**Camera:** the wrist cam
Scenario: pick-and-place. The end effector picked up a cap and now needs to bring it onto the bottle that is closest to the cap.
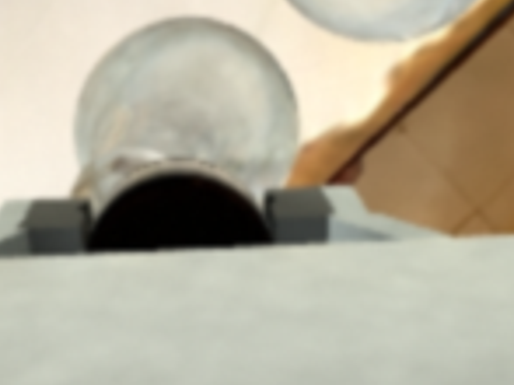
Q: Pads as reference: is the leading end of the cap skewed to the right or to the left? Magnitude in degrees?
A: Unclear from this view: probably between 11° left and 27° right. A closer look or another angle would help.
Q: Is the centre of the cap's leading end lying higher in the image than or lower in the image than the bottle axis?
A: Higher
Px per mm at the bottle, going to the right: 5.1
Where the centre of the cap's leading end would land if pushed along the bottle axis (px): [189, 216]
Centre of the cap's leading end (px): [179, 244]
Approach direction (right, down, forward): [0.09, -0.24, 0.97]
